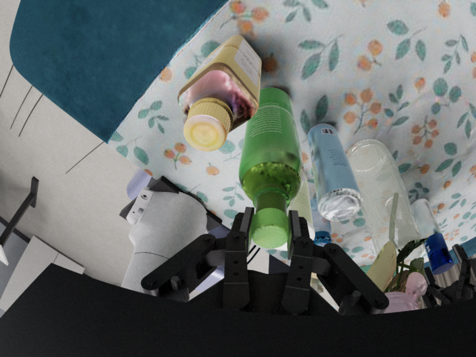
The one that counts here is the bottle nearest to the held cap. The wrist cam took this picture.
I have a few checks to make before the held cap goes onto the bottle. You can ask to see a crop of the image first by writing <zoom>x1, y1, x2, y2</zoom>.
<zoom>230, 170, 330, 270</zoom>
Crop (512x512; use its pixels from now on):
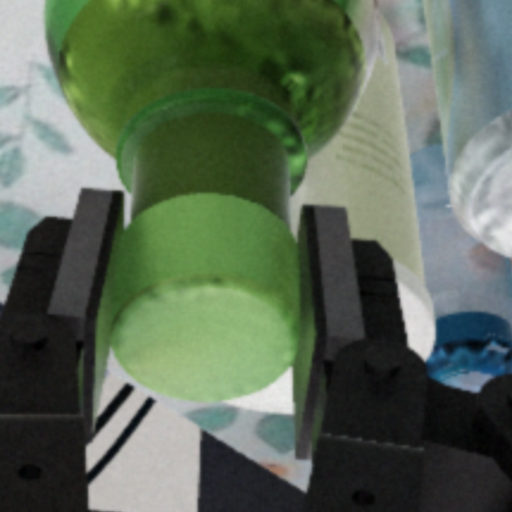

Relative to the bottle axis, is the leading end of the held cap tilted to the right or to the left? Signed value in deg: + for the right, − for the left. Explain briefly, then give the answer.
Leading end at [207, 260]
10 mm back along its center line: [206, 307]
If it were straight, that would be at [206, 312]
The difference has a component of 0.1 px to the right
At about 6.54 px/mm, that's 0.1 / 6.54 = 0.0 mm
Its tail end leans asin(0.0 / 10) = 0° that way
Final answer: 0

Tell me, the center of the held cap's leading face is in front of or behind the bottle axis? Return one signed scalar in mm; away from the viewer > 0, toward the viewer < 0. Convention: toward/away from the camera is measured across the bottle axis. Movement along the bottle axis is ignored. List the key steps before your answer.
Leading end at [207, 260], bottle at [210, 246]
Gap along the axis ≈ 2.6 mm
Pushed straight on, it lands at [207, 247]
Its miss has a component of 1.9 px away from the viewer
Scale that way ≈ 3.87 px/mm
Offset = 1.9 / 3.87 = 0.5 mm
Final answer: +0.5

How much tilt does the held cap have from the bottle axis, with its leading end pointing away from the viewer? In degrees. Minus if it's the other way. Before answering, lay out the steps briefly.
Leading end at [207, 260]
10 mm back along its center line: [206, 307]
If it were straight, that would be at [206, 312]
The difference has a component of 4.9 px toward the viewer
At about 3.77 px/mm, that's 4.9 / 3.77 = 1.3 mm
Its tail end leans asin(1.3 / 10) = 7° that way, so its leading end points away from the viewer
Final answer: +7

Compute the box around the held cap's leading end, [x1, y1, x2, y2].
[115, 192, 299, 322]

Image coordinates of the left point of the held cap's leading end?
[115, 259]

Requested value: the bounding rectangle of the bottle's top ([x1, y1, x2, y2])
[128, 193, 291, 294]

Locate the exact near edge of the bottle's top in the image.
[211, 192]

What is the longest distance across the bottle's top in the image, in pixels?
163 px

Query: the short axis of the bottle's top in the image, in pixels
100 px

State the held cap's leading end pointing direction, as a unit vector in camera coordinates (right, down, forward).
[0.11, -0.58, 0.81]

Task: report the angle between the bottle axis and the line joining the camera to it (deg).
52 degrees
